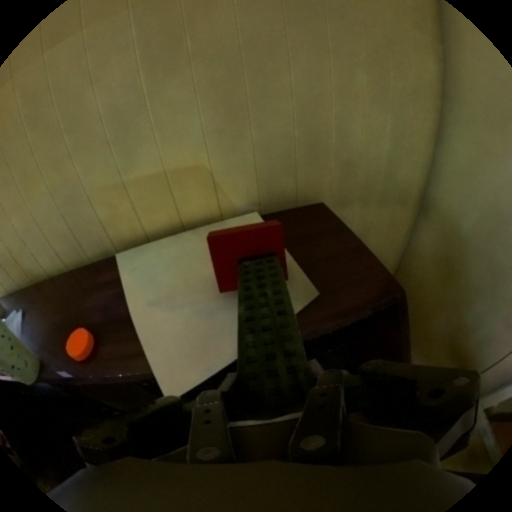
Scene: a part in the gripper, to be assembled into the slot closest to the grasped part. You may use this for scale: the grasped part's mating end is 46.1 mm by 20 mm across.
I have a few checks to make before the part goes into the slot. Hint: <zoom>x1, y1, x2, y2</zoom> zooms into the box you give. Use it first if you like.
<zoom>170, 230, 370, 430</zoom>
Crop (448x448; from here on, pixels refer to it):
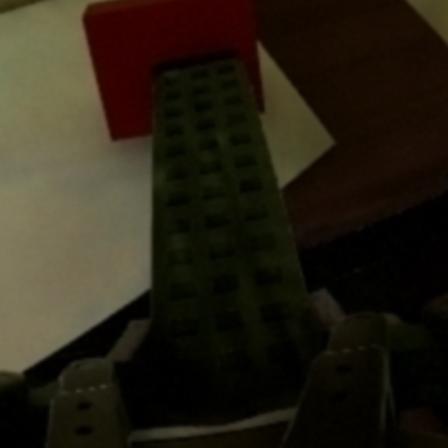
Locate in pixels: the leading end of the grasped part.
(201, 78)
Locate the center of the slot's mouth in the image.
(198, 75)
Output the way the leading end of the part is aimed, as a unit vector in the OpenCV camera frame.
[-0.05, -0.50, 0.86]
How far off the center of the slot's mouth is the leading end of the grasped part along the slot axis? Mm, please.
Hard to tell at this size: roughly 0 to 16 mm. A closer look would help.
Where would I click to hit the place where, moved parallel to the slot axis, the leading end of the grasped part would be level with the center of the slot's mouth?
(198, 70)
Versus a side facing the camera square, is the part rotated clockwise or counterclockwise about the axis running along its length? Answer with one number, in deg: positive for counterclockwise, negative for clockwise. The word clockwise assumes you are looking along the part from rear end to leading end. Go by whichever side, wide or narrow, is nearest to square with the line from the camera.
5
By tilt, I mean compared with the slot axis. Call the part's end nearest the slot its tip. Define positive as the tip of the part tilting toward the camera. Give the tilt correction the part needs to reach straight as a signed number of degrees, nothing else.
-11
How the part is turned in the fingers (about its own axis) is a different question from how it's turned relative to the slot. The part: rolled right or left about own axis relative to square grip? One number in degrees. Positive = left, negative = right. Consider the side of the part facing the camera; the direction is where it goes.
-1
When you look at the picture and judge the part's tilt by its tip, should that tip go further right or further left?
The tip should go further left.
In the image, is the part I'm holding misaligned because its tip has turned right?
Yes
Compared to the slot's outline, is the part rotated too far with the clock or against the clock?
against
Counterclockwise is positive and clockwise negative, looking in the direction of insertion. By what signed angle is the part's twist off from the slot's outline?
+3°
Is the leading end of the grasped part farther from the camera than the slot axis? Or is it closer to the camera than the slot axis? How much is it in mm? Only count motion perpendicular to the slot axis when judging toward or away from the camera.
2.7 mm closer
